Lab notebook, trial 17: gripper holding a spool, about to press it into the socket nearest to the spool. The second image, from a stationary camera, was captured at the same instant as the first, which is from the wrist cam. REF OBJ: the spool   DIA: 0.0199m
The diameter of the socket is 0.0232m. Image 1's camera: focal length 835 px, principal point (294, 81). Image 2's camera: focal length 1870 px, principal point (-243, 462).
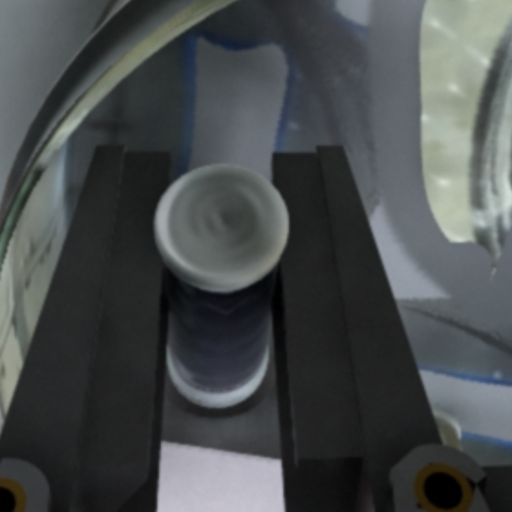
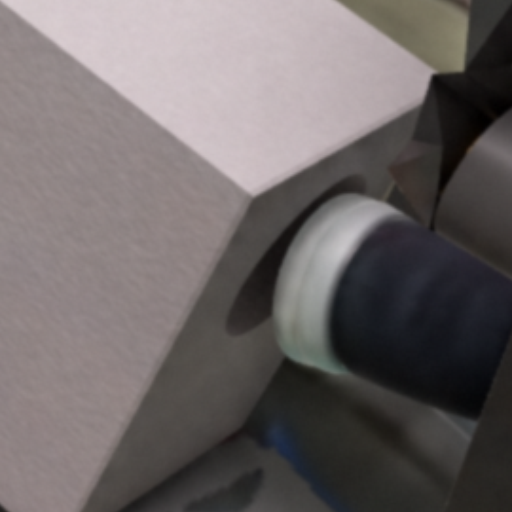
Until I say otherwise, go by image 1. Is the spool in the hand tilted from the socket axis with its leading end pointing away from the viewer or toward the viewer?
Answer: Away

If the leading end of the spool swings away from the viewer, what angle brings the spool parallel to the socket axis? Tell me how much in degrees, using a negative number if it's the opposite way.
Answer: -26
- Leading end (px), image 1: (217, 357)
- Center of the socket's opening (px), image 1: (218, 371)
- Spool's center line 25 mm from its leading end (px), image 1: (219, 308)
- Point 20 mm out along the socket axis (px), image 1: (218, 295)
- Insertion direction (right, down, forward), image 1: [-0.05, 0.89, 0.45]
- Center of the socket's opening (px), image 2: (296, 257)
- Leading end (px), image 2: (324, 277)
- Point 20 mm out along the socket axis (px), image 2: (435, 365)
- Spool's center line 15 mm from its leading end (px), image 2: (439, 314)
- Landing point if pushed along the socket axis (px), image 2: (296, 256)
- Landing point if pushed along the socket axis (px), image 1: (217, 372)

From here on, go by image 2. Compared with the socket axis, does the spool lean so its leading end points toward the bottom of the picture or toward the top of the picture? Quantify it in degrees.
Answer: 17° down
